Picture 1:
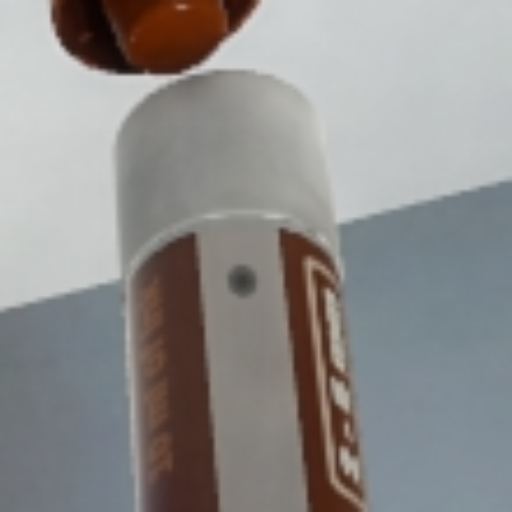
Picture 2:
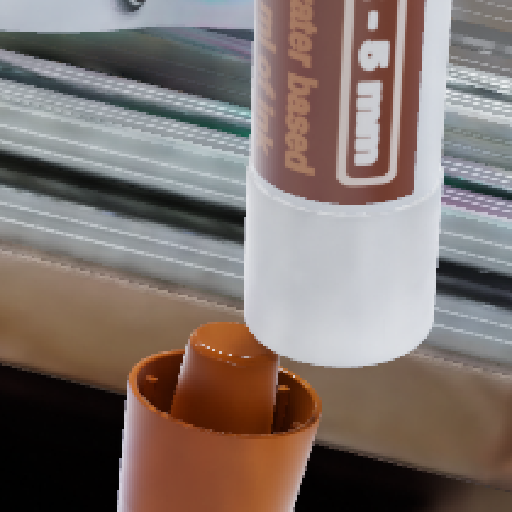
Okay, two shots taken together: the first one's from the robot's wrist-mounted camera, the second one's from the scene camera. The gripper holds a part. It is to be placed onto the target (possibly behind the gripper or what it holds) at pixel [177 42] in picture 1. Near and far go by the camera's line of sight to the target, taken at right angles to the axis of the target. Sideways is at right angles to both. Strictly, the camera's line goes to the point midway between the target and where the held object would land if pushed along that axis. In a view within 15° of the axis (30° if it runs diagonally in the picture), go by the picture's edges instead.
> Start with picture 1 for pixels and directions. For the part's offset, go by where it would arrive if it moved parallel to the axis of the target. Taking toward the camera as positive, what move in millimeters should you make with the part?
9 mm
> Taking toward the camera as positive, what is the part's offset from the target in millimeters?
-9 mm
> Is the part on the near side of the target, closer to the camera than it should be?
No
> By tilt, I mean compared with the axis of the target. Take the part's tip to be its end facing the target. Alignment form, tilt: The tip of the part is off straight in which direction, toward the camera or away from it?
The tip is off straight by 7° away from the camera.
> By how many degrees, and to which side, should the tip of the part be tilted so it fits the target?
10° to the left
